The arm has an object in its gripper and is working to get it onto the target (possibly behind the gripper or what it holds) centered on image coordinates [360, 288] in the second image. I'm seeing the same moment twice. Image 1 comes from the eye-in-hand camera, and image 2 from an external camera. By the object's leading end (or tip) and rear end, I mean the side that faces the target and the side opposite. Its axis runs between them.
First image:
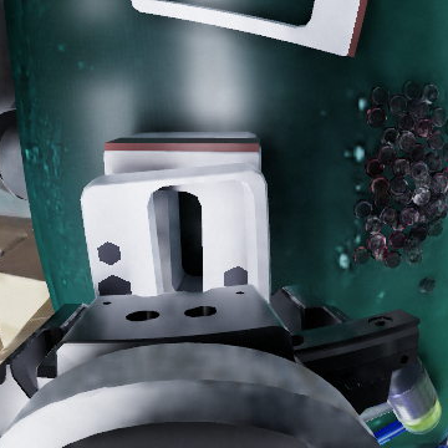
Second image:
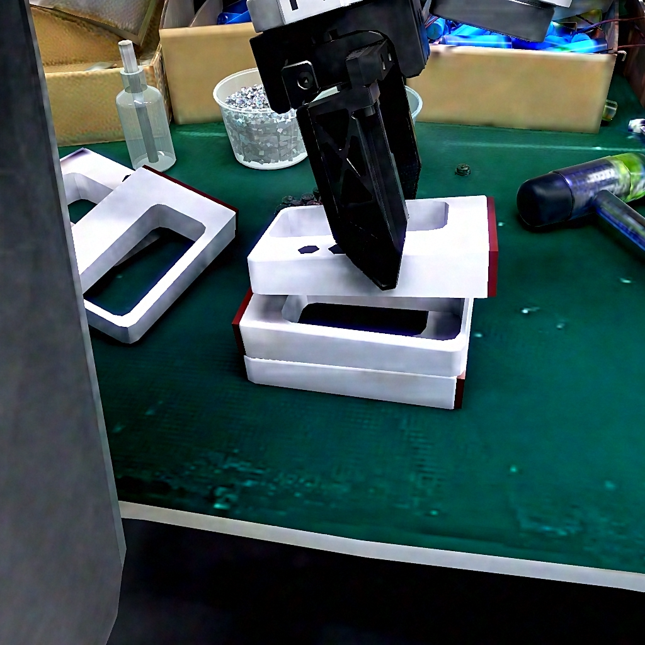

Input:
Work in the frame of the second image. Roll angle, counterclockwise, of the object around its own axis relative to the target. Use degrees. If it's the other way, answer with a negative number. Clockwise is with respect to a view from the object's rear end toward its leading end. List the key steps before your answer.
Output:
Across its leading end, its midline runs from (267, 262) to (493, 264)
Matched to the target, that would run from (269, 259) to (493, 267)
So it's rolled about 4° counterclockwise
Answer: 4

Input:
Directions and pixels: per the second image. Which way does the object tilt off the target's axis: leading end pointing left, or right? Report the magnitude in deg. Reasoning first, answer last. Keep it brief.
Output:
Leading end at (377, 263)
10 mm back along its center line: (376, 242)
If it were straight, that would be at (377, 245)
The difference has a component of 0.6 px left
At about 2.28 px/mm, that's 0.6 / 2.28 = 0.3 mm
Its rear end leans asin(0.3 / 10) = 2° that way, so its leading end points right
Answer: right, 2°

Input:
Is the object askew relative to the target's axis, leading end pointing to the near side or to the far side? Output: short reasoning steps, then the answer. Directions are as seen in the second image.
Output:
If it were straight, the object would be seen about 53° from end-on
It's seen about 67° from end-on
Its rear end leans 67 - 53 = 14° to the far side, so its leading end points to the near side
Answer: near side

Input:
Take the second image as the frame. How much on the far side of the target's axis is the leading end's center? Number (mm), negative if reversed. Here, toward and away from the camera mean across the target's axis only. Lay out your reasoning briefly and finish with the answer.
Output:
The second image: leading end at (377, 263), target at (360, 288)
The first image: leading end at (183, 288), target at (181, 258)
Let g be the gap along the axis, d the offset away from the second image's camera, and s the offset to the right in the second image
s ≈ 7.8 mm
In the second image it looks 10.9 mm out along the axis: 0.77 g + 0.63 d - 0.01 s = 10.9
In the first image it looks 10.8 mm out along the axis: 0.51 g - 0.5 d + 0.7 s = 10.8
Solving: g = 12.5 mm, d = 2.1 mm
Answer: 2.1

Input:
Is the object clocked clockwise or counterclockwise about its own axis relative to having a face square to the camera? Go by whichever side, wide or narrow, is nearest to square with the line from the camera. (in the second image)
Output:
clockwise
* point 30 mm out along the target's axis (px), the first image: (163, 295)
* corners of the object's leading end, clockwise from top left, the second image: (284, 236), (492, 236), (496, 298), (247, 294)
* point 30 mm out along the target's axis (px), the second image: (358, 234)
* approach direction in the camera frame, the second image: [0.06, 0.74, 0.67]
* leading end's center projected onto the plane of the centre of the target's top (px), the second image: (377, 285)
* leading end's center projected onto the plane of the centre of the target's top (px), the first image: (189, 273)

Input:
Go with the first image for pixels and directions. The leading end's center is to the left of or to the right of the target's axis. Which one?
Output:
right

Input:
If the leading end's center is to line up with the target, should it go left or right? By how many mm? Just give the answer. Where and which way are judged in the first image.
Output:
left, 6.0 mm
